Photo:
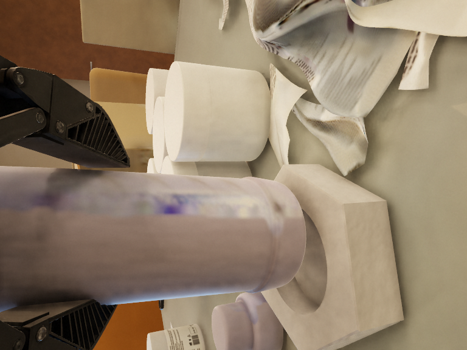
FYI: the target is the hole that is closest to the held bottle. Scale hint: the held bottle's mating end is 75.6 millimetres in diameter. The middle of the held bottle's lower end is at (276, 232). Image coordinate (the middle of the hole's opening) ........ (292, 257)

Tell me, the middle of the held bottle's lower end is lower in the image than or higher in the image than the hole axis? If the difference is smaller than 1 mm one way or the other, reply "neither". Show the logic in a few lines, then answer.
Leading end at (276, 232), hole at (292, 257)
Gap along the axis ≈ 11.1 mm
Pushed straight in, it lands at (289, 231)
Its miss has a component of 26.4 px toward the top of the picture
Scale that way ≈ 1.43 px/mm
Offset = 26.4 / 1.43 = 18.5 mm
Answer: Higher

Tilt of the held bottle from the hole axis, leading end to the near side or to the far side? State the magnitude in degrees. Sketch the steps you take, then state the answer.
If it were straight, the held bottle would be seen about 61° from end-on
It's seen about 55° from end-on
Its rear end leans 61 - 55 = 6° to the near side, so its leading end points to the far side
Answer: 6° to the far side

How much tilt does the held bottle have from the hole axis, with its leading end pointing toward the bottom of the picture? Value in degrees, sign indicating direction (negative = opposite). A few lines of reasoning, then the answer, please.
Leading end at (276, 232)
50 mm back along its center line: (210, 233)
If it were straight, that would be at (208, 239)
The difference has a component of 4.8 px toward the top of the picture
At about 1.58 px/mm, that's 4.8 / 1.58 = 3.0 mm
Its rear end leans asin(3.0 / 50) = 3° that way, so its leading end points toward the bottom of the picture
Answer: +3

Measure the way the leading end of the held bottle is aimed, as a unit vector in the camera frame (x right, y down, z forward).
[0.89, 0.07, 0.45]

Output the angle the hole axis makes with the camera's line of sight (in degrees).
59

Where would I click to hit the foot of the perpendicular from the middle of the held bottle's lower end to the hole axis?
(278, 259)
